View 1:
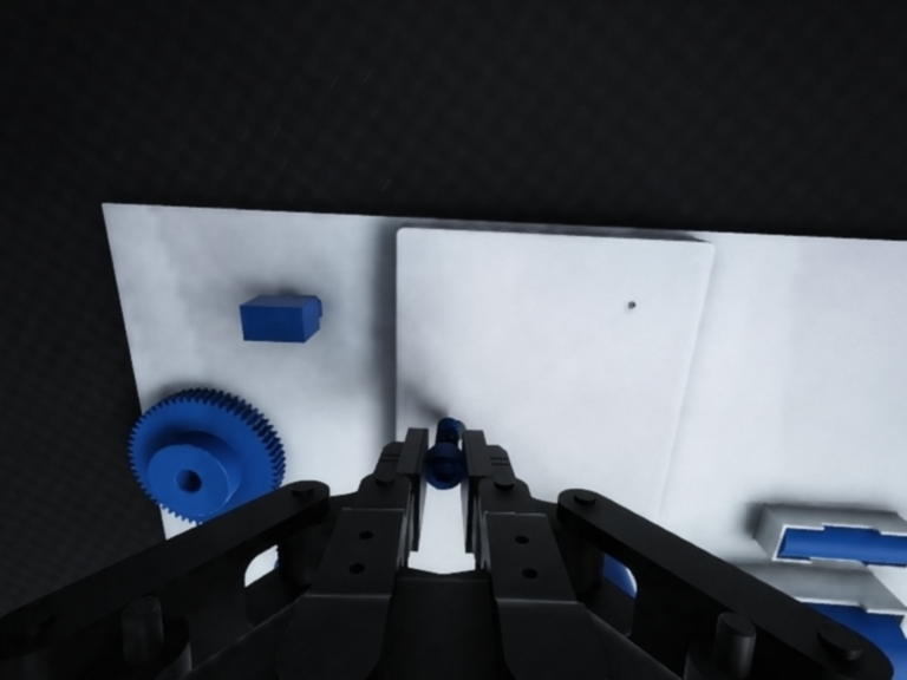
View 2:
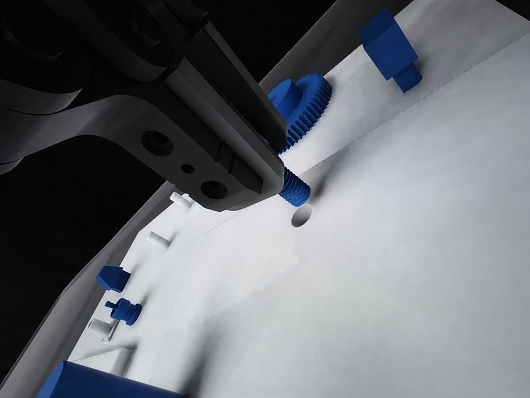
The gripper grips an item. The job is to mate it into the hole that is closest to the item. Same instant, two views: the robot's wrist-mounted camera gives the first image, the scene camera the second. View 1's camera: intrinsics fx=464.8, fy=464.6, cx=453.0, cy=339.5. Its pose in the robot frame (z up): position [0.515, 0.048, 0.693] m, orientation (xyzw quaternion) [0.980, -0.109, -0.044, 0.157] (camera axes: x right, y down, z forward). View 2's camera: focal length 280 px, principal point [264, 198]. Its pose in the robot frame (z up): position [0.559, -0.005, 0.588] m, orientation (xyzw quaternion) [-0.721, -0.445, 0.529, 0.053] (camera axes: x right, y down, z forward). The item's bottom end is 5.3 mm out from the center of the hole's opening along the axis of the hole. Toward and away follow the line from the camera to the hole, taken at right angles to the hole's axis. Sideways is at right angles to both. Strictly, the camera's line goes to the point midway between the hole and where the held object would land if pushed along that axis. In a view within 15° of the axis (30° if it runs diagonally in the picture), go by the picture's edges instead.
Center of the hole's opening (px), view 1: [454, 430]
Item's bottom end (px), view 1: [448, 426]
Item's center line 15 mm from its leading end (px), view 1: [446, 449]
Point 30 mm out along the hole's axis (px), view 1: [449, 477]
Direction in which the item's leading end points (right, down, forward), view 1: [0.04, -0.34, 0.94]
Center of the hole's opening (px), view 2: [301, 215]
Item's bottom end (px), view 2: [301, 196]
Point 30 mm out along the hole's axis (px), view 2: [232, 160]
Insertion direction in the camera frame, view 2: [0.72, 0.55, 0.43]
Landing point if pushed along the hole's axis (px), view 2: [311, 205]
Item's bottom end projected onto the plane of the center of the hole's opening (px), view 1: [449, 419]
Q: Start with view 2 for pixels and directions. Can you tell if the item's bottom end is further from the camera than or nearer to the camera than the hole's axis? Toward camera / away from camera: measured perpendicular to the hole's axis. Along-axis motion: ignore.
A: Nearer
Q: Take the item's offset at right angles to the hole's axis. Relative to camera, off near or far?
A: Near
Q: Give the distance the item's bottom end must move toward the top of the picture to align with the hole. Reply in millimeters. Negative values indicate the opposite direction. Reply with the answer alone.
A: -5
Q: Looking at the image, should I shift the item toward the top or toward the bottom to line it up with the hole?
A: Shift it toward the bottom of the image.
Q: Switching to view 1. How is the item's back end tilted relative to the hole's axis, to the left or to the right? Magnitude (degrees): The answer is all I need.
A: 1° right
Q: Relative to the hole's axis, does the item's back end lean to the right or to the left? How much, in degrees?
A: 1° right
